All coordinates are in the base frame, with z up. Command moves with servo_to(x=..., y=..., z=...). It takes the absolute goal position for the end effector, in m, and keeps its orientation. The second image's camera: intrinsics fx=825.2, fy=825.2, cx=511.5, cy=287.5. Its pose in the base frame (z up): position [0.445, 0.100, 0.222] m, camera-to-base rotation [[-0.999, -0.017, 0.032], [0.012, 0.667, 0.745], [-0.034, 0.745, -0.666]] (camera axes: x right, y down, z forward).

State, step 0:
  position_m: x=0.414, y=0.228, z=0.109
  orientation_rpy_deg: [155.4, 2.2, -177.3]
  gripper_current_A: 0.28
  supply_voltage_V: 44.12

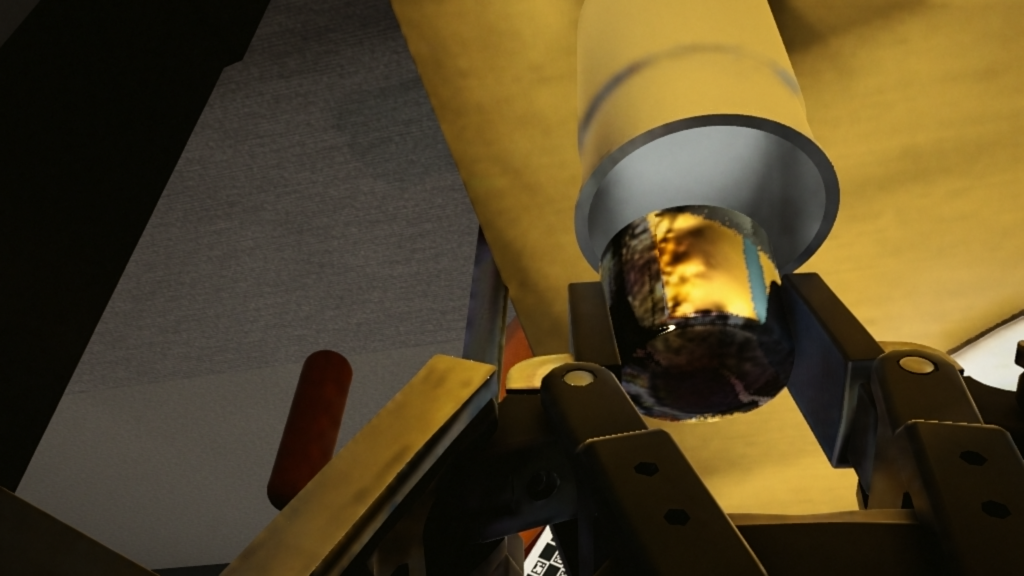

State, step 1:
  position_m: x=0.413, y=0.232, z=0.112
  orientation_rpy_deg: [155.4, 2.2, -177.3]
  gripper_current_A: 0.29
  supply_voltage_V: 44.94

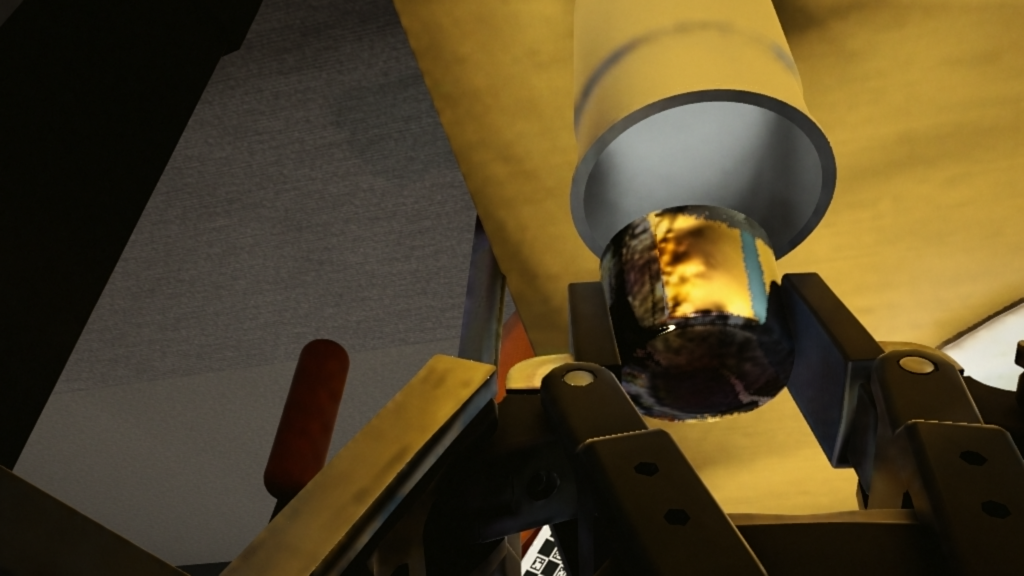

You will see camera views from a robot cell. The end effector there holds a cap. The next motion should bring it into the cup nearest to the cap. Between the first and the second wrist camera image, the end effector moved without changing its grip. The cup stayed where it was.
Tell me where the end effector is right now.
x=0.413, y=0.232, z=0.112
